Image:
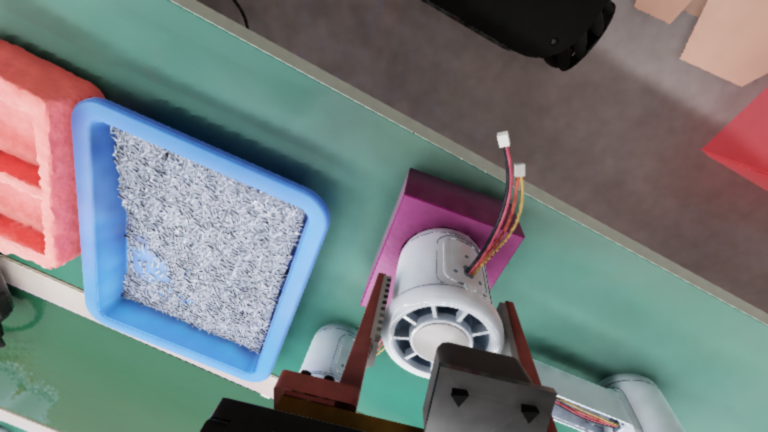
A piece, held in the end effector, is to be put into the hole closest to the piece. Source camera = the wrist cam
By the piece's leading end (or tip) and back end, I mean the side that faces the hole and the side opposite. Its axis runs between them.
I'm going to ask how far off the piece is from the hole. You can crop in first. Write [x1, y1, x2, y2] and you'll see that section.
[340, 160, 530, 350]
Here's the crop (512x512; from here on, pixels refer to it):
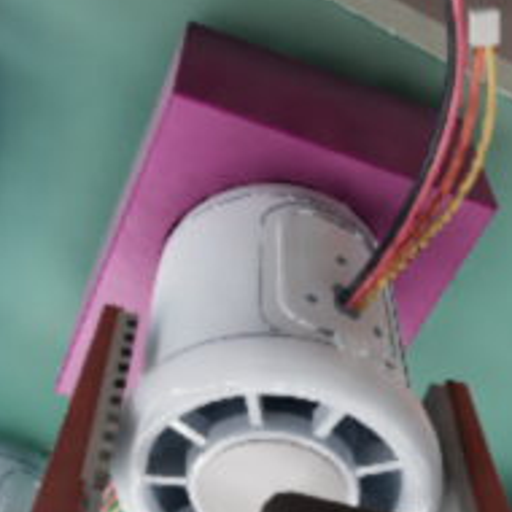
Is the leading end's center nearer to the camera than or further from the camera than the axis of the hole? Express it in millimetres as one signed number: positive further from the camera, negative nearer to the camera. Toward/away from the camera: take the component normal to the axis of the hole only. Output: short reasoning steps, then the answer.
Leading end at [271, 270], hole at [269, 278]
Gap along the axis ≈ 1.0 mm
Pushed straight in, it lands at [271, 268]
Its miss has a component of 9.8 px nearer to the camera
Scale that way ≈ 3.56 px/mm
Offset = 9.8 / 3.56 = 2.8 mm
Answer: -2.8
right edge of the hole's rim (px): [387, 281]
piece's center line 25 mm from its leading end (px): [271, 343]
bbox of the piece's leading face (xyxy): [166, 180, 379, 351]
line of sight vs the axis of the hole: 36 degrees
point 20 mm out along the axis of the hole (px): [268, 334]
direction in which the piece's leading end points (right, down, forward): [0.14, -0.48, 0.87]
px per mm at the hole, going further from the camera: 3.5
